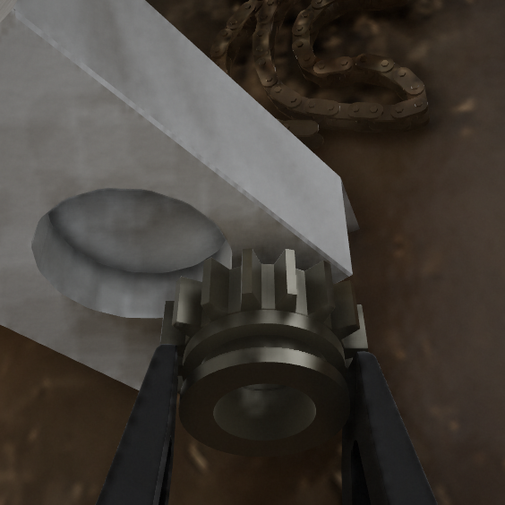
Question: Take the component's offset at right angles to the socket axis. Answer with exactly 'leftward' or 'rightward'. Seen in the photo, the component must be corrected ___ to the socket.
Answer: leftward
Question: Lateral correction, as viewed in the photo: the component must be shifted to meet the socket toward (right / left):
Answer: Left
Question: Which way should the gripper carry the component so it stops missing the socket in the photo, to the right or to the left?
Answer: It should carry it to the left.
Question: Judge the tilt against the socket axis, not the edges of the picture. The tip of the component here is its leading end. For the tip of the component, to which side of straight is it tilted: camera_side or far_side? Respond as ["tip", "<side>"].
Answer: ["tip", "far_side"]
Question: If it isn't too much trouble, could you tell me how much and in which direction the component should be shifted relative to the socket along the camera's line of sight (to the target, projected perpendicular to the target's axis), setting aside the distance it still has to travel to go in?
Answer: 2 mm toward the camera
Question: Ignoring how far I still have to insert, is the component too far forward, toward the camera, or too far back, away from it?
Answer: It's too far back.
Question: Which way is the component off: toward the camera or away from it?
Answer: Away from the camera, 2 mm.
